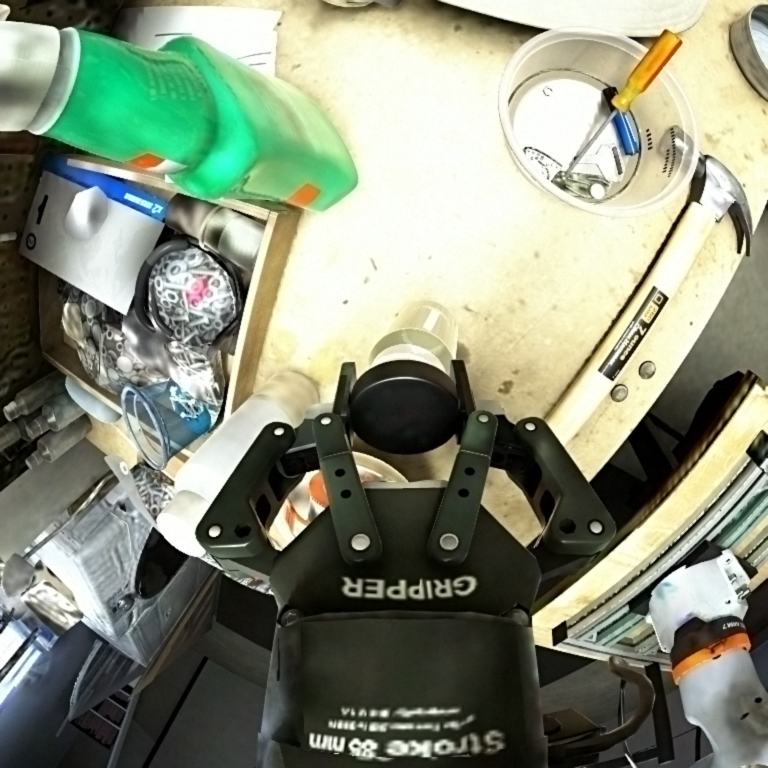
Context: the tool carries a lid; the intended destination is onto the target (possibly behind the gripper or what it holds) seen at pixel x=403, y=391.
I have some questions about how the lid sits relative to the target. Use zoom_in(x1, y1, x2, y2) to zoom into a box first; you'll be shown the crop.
zoom_in(280, 280, 470, 470)
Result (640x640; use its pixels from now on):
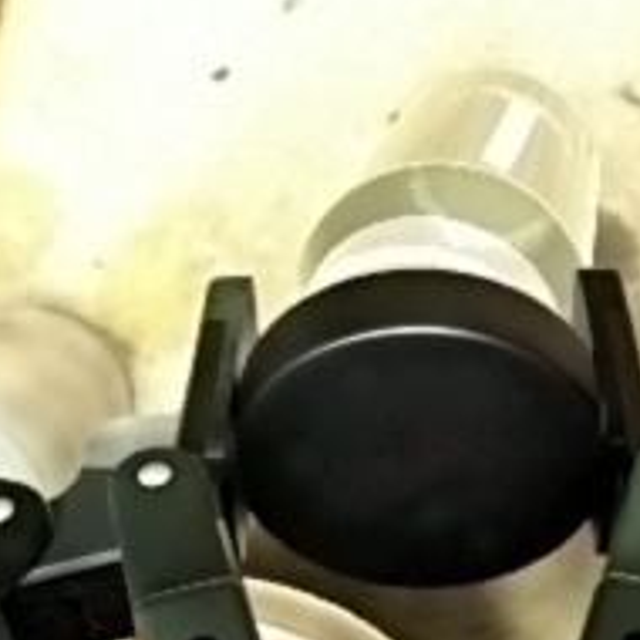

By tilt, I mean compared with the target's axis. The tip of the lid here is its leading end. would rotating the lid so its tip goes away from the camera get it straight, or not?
yes

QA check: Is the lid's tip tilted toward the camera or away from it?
The tip is tilted 13° toward the camera.

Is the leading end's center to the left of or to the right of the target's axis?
right

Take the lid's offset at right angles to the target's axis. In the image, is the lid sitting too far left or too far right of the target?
Right

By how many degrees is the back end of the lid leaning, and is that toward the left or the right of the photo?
12°, toward the right.

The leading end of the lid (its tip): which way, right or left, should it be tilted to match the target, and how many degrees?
Right, 12°

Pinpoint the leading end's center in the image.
[421, 412]

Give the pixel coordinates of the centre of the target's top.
[416, 377]

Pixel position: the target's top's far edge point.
[377, 490]

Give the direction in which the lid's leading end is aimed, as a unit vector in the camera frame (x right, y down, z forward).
[0.06, -0.66, 0.75]

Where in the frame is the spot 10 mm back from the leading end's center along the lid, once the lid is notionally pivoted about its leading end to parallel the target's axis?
[409, 448]

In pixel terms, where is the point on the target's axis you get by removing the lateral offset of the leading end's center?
[405, 407]
